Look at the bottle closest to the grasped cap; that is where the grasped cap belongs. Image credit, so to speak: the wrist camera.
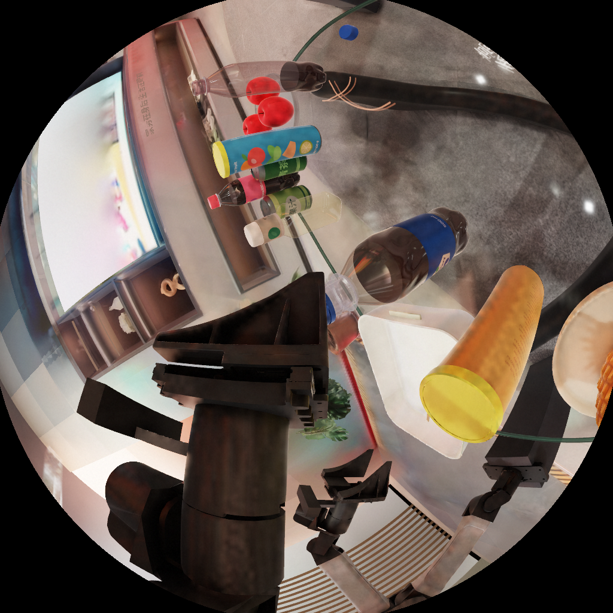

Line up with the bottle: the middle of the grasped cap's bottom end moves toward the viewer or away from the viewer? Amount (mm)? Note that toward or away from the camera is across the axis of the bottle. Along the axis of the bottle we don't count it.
0.2 mm away
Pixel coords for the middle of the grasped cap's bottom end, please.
(323, 304)
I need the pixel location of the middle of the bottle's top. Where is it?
(325, 303)
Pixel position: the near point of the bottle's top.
(331, 299)
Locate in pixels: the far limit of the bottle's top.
(319, 306)
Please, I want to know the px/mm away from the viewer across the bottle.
0.5
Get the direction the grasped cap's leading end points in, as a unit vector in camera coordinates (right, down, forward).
[0.83, -0.46, 0.31]
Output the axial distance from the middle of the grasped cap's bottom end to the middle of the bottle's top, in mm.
2.1
